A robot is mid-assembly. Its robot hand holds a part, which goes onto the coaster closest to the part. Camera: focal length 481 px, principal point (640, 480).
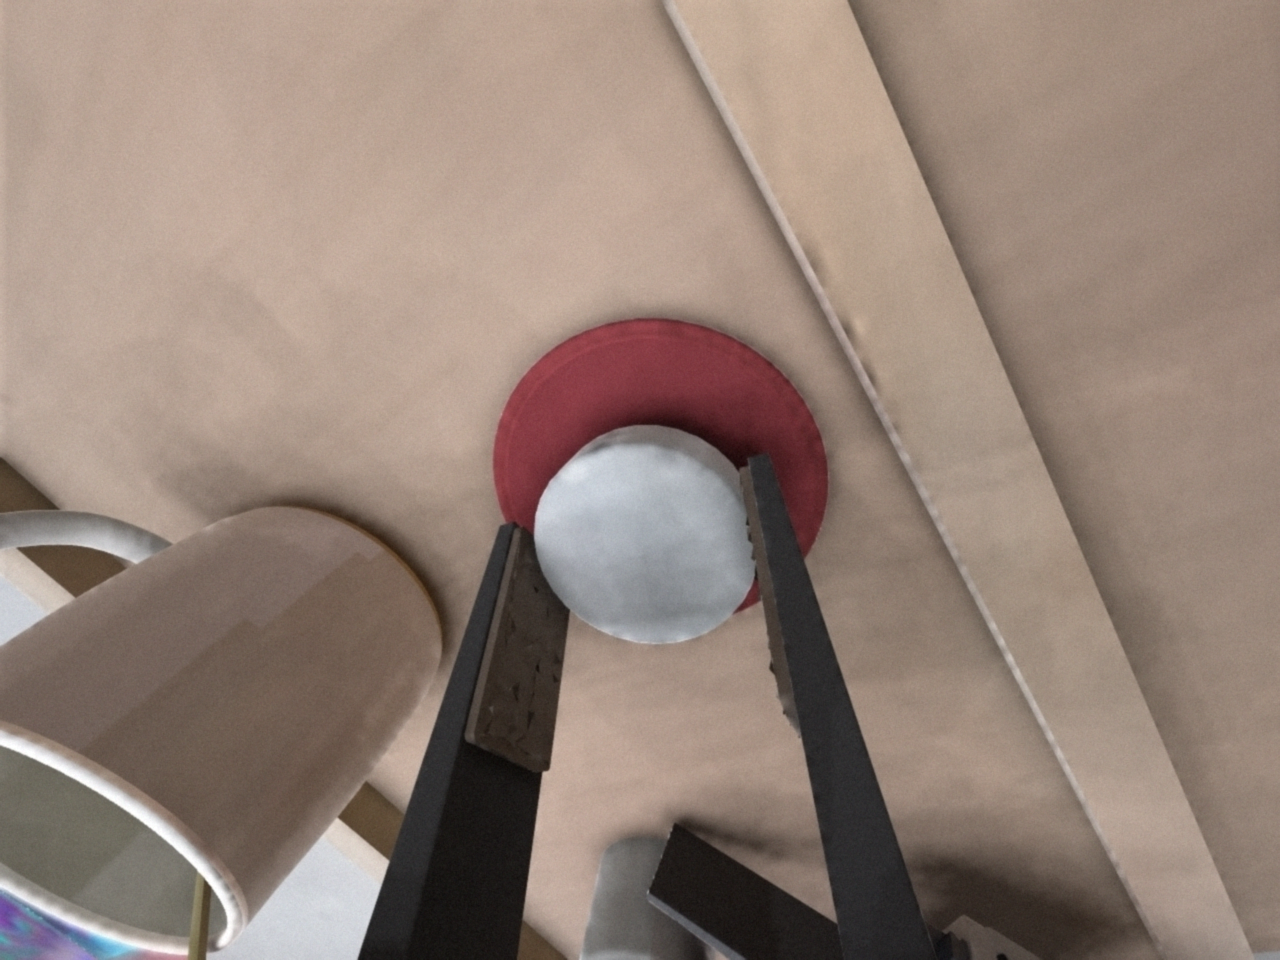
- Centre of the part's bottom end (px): (652, 521)
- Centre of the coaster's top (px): (651, 494)
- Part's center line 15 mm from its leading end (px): (640, 552)
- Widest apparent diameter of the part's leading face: 203 px
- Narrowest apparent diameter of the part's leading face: 178 px
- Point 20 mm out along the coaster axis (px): (639, 533)
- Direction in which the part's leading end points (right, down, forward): [0.19, -0.36, 0.91]
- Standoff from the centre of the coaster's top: 11 mm
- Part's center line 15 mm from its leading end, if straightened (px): (642, 555)
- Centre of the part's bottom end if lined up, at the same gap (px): (644, 514)
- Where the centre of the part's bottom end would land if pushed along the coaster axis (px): (658, 500)
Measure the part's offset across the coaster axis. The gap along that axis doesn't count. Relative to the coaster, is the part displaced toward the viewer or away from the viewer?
Away from the viewer
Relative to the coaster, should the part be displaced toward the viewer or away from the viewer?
Toward the viewer
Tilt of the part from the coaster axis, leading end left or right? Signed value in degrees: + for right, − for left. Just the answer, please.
2
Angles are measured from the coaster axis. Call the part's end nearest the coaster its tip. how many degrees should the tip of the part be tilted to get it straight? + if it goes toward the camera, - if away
+3°
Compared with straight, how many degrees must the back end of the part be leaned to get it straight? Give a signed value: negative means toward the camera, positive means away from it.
+3°
